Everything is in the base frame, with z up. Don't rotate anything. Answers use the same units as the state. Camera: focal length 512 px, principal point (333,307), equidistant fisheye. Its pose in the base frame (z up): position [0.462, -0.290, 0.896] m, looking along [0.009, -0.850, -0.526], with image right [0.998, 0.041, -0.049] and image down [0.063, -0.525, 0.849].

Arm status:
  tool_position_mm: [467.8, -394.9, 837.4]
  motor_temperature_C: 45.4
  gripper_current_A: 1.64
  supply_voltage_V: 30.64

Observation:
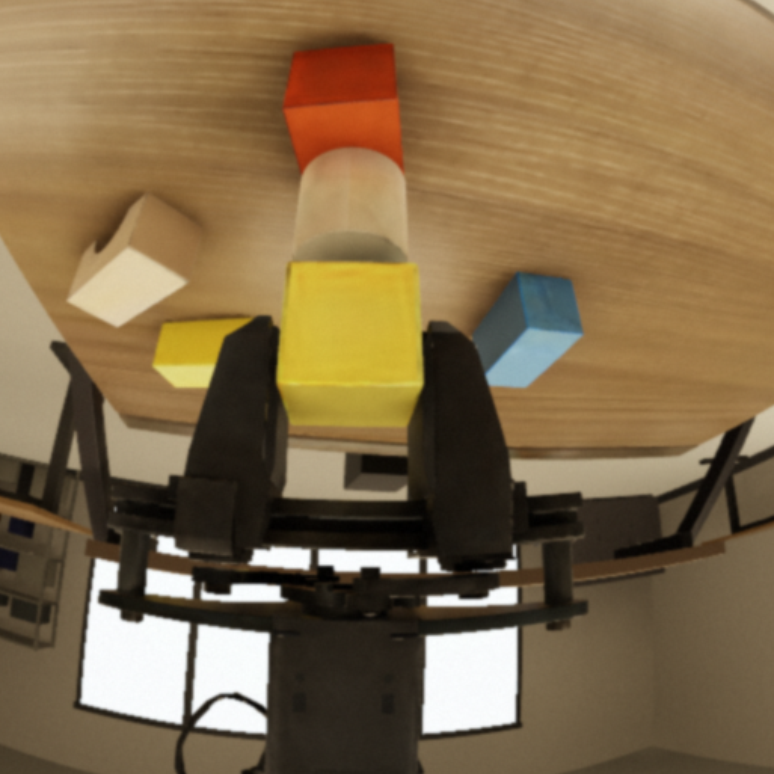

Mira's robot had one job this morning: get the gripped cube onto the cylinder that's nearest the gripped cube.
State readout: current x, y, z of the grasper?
[467.8, -394.9, 837.4]

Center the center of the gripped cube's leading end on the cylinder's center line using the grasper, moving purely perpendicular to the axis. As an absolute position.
[467.1, -394.8, 837.4]

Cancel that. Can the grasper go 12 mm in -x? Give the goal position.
[455.8, -394.9, 837.4]
